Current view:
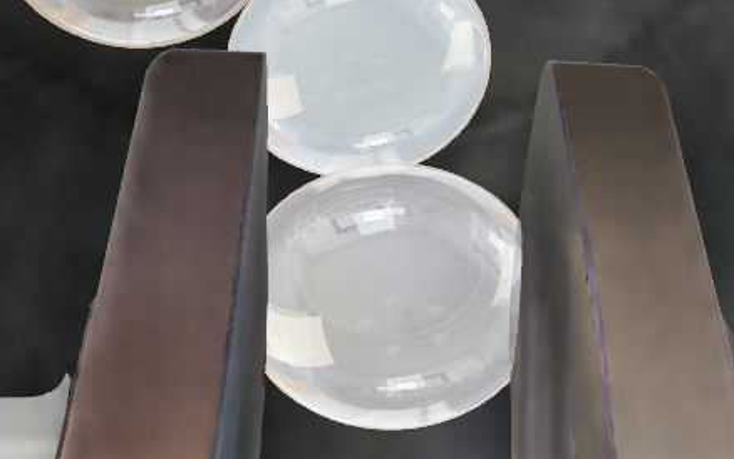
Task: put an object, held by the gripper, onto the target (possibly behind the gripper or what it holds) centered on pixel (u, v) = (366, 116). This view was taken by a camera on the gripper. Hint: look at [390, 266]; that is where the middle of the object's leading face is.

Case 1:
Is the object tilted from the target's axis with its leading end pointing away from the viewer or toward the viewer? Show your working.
If it were straight, the object would be seen about 47° from end-on
It's seen about 38° from end-on
Its tail end leans 47 - 38 = 9° toward the viewer, so its leading end points away from the viewer
So: Away

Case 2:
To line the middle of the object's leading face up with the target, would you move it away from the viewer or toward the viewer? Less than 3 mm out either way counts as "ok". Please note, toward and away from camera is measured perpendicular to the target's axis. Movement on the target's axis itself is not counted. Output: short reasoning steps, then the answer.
Leading end at [390, 266], target at [366, 116]
Gap along the axis ≈ 14.5 mm
Pushed straight on, it lands at [367, 117]
Its miss has a component of 1.4 px away from the viewer
Scale that way ≈ 10.78 px/mm
Offset = 1.4 / 10.78 = 0.1 mm
So: ok

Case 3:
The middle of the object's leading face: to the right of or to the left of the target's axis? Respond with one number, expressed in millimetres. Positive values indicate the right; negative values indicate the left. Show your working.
Leading end at [390, 266], target at [366, 116]
Gap along the axis ≈ 14.5 mm
Pushed straight on, it lands at [367, 117]
Its miss has a component of 0.5 px to the right
Scale that way ≈ 14.3 px/mm
Offset = 0.5 / 14.3 = 0.0 mm
So: 0.0

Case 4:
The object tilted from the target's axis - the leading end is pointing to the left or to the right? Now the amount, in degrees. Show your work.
Leading end at [390, 266]
10 mm back along its center line: [391, 369]
If it were straight, that would be at [408, 386]
The difference has a component of 14.8 px to the left
At about 16.88 px/mm, that's 14.8 / 16.88 = 0.9 mm
Its tail end leans asin(0.9 / 10) = 5° that way, so its leading end points to the right
So: 5 deg right
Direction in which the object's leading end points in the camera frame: [0.02, -0.61, 0.79]
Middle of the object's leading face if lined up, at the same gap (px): [389, 265]
